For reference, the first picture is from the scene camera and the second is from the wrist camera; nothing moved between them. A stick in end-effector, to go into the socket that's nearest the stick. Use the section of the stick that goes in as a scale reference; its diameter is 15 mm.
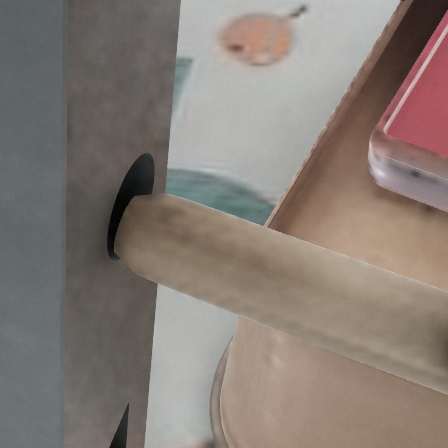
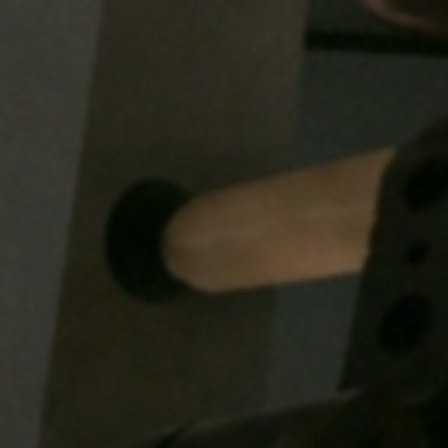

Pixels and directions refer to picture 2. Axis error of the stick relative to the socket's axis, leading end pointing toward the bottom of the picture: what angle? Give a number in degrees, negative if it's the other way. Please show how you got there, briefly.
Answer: Leading end at (188, 247)
30 mm back along its center line: (331, 219)
If it were straight, that would be at (336, 237)
The difference has a component of 18.4 px toward the top of the picture
At about 7.32 px/mm, that's 18.4 / 7.32 = 2.5 mm
Its back end leans asin(2.5 / 30) = 5° that way, so its leading end points toward the bottom of the picture
Answer: +5

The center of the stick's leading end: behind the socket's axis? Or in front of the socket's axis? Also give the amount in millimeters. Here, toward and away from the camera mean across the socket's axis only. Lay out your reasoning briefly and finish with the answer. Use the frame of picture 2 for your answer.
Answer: Picture 2: leading end at (188, 247), socket at (158, 241)
Picture 1: leading end at (126, 224), socket at (131, 207)
Let g be the gap along the axis, d the offset away from picture 2's camera, and s the offset downward in picture 2
s ≈ 1.2 mm
In picture 2 it looks 4.3 mm out along the axis: 0.63 g + 0.78 d = 4.3
In picture 1 it looks 0.1 mm out along the axis: 0.95 g - 0.18 d - 0.24 s = 0.1
Solving: g = 1.3 mm, d = 4.5 mm
Answer: Behind, 4.5 mm

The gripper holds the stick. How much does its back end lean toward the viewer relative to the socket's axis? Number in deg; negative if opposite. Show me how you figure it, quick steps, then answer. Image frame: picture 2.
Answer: If it were straight, the stick would be seen about 40° from end-on
It's seen about 40° from end-on
Its back end leans 40 - 40 = 0°
Answer: 0

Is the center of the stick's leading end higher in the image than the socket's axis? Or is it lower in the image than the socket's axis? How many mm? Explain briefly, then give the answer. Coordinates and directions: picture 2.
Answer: Leading end at (188, 247), socket at (158, 241)
Gap along the axis ≈ 1.2 mm
Pushed straight in, it lands at (183, 248)
Its miss has a component of 7.8 px toward the bottom of the picture
Scale that way ≈ 6.69 px/mm
Offset = 7.8 / 6.69 = 1.2 mm
Answer: Lower, 1.2 mm
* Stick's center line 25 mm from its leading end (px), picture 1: (267, 276)
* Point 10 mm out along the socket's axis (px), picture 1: (185, 224)
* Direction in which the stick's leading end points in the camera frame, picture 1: [-0.90, -0.37, 0.23]
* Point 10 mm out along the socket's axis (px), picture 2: (204, 238)
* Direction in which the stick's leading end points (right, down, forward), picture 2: [-0.80, 0.18, 0.58]
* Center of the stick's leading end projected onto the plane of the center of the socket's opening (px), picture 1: (119, 222)

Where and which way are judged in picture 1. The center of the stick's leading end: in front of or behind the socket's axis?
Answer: In front

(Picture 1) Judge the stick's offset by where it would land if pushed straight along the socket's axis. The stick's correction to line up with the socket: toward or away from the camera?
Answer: Away
